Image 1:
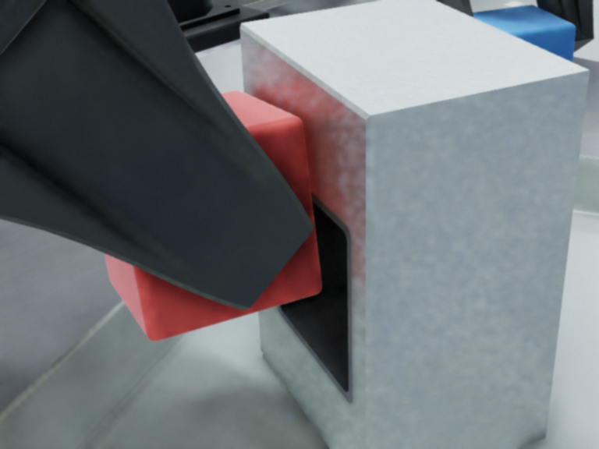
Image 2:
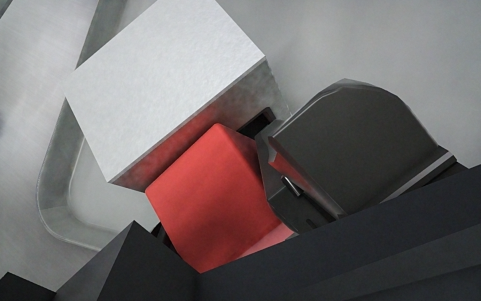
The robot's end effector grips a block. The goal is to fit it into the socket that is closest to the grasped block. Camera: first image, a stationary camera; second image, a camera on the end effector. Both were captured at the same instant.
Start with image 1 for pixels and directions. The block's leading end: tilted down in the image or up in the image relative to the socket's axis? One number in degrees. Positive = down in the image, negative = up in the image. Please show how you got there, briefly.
Leading end at x=281, y=186
10 mm back along its center line: x=237, y=197
If it were straight, that would be at x=237, y=196
The difference has a component of 0.8 px down in the image
At about 4.74 px/mm, that's 0.8 / 4.74 = 0.2 mm
Its back end leans asin(0.2 / 10) = 1° that way, so its leading end points up in the image
Answer: -1
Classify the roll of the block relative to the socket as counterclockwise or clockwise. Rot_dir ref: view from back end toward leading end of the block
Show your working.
Across its leading end, its midline runs from x=270, y=100 to x=292, y=266
Matched to the socket, that would run from x=275, y=104 to x=286, y=261
So it's rolled about 9° counterclockwise
Answer: Counterclockwise
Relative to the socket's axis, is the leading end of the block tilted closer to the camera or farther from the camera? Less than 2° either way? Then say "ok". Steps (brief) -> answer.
If it were straight, the block would be seen about 70° from end-on
It's seen about 71° from end-on
Its back end leans 71 - 70 = 1° farther from the camera, so its leading end points closer to the camera
Answer: ok
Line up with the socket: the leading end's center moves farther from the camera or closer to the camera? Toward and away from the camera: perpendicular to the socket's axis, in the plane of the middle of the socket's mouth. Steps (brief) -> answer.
Image 1: leading end at x=281, y=186, socket at x=309, y=275
Image 2: leading end at x=206, y=163, socket at x=242, y=154
Let g be the gap along the axis, d the offset away from image 1's camera, and s the offset downward in image 1
s ≈ -19.9 mm
In image 1 it looks 0.9 mm out along the axis: 0.94 g + 0.34 d + 0.02 s = 0.9
In image 2 it looks -12.8 mm across the axis (right is positive): -0.81 d + 0.59 s = -12.8
Solving: g = 0.9 mm, d = 1.3 mm
Answer: Closer
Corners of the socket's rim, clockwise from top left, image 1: x=272, y=161, x=346, y=234, x=348, y=395, x=279, y=307
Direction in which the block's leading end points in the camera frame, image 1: [0.91, -0.24, 0.33]
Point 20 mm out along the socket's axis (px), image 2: x=269, y=192
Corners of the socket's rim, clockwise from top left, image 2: x=188, y=171, x=266, y=110, x=285, y=141, x=224, y=189
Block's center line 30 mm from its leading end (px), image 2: x=250, y=230
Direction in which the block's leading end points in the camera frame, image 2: [-0.54, -0.74, 0.39]
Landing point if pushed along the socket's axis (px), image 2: x=205, y=161
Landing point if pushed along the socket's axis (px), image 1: x=285, y=185
